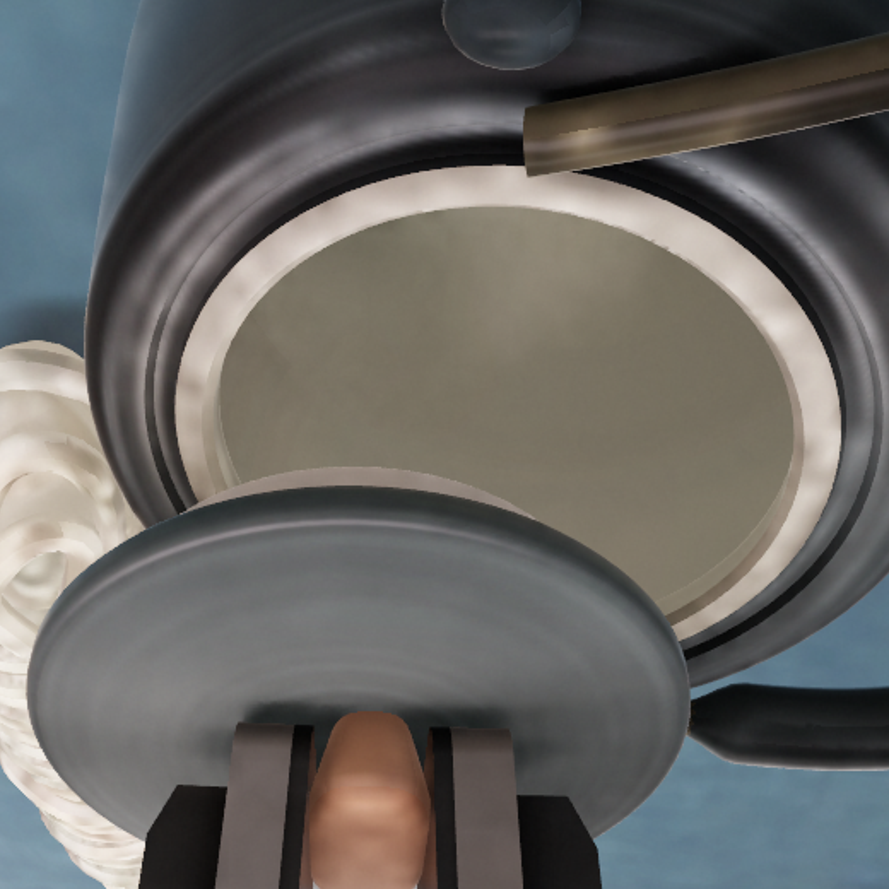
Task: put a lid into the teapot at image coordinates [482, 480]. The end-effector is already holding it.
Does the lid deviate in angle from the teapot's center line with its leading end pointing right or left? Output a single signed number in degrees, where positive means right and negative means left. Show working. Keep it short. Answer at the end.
Leading end at [352, 646]
20 mm back along its center line: [346, 817]
If it were straight, that would be at [311, 816]
The difference has a component of 34.5 px right
At about 10.88 px/mm, that's 34.5 / 10.88 = 3.2 mm
Its tail end leans asin(3.2 / 20) = 9° that way, so its leading end points left
=> -9
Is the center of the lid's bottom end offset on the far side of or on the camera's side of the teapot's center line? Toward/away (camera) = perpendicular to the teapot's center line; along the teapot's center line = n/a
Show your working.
Leading end at [352, 646], teapot at [482, 480]
Gap along the axis ≈ 10.6 mm
Pushed straight in, it lands at [372, 567]
Its miss has a component of 106.1 px away from the camera
Scale that way ≈ 7.09 px/mm
Offset = 106.1 / 7.09 = 15.0 mm
=> Far side
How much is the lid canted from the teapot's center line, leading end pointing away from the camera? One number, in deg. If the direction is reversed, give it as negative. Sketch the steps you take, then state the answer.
If it were straight, the lid would be seen about 53° from end-on
It's seen about 51° from end-on
Its tail end leans 53 - 51 = 2° towards the camera, so its leading end points away from the camera
=> 2
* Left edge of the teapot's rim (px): [205, 427]
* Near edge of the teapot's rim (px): [555, 213]
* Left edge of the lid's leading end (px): [115, 627]
